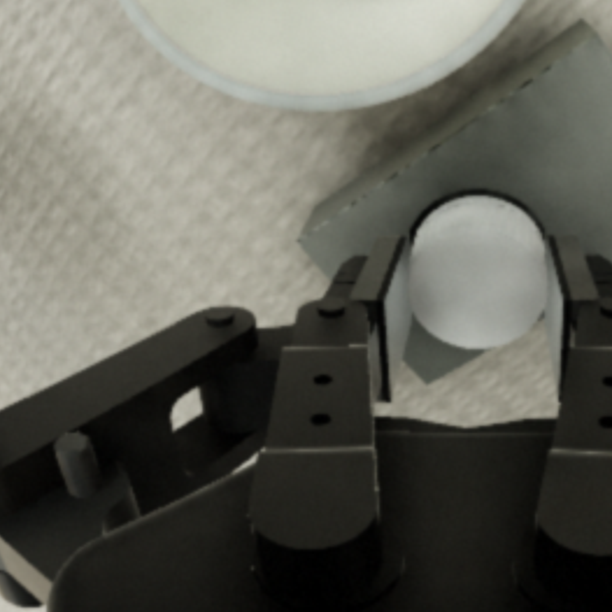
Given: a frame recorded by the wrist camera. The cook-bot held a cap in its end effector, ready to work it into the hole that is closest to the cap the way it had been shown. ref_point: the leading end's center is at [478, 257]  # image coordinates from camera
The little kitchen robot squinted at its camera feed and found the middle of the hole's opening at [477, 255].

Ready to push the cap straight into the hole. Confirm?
Yes. It's lined up and straight, so slide it straight in.
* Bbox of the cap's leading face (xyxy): [412, 195, 544, 313]
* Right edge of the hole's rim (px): [549, 254]
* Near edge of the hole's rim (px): [477, 188]
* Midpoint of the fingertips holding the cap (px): [477, 286]
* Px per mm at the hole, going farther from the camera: 3.6
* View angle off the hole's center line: 27°
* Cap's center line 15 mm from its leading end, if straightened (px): [478, 287]
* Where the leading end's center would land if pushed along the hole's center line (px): [478, 254]
